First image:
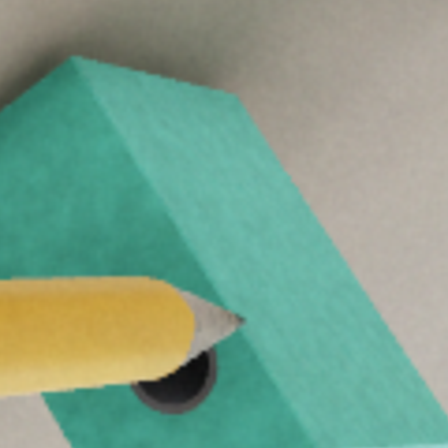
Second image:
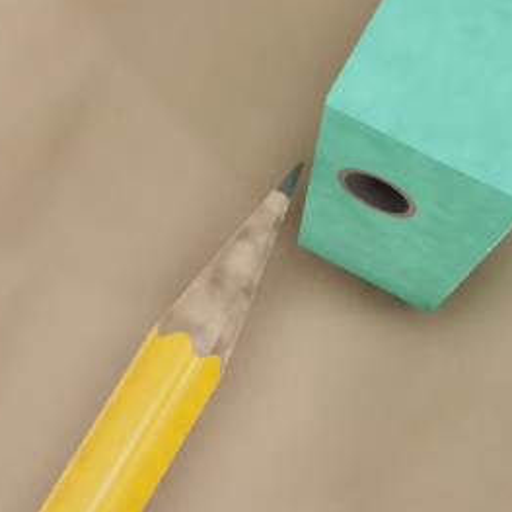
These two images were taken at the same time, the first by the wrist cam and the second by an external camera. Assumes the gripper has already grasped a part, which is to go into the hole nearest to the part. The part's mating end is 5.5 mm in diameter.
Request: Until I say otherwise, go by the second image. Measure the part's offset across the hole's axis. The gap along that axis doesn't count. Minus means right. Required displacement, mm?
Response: -7 mm
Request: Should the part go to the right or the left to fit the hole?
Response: It should go to the right.
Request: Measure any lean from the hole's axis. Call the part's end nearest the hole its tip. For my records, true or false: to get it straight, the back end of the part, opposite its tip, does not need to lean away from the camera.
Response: False
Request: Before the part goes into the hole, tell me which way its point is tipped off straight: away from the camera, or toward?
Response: Away
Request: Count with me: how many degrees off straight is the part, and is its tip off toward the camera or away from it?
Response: 3 degrees, away from the camera.
